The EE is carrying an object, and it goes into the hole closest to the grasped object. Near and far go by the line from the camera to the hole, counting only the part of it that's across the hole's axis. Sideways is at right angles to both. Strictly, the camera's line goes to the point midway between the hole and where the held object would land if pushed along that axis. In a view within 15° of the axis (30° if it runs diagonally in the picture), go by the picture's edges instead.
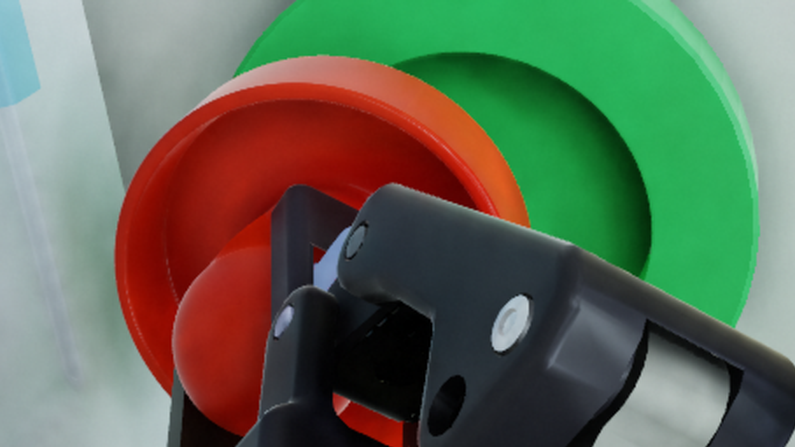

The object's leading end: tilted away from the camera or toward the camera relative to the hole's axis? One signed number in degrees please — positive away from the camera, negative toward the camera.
4
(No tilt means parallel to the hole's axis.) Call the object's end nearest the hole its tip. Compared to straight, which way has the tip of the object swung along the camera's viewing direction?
Away from the camera
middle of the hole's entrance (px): [466, 231]
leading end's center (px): [336, 251]
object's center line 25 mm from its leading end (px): [301, 301]
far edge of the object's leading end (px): [253, 396]
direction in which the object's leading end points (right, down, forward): [0.23, -0.39, 0.89]
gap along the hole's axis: 35.5 mm
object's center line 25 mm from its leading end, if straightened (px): [296, 308]
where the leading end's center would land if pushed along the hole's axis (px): [383, 186]
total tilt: 4 degrees
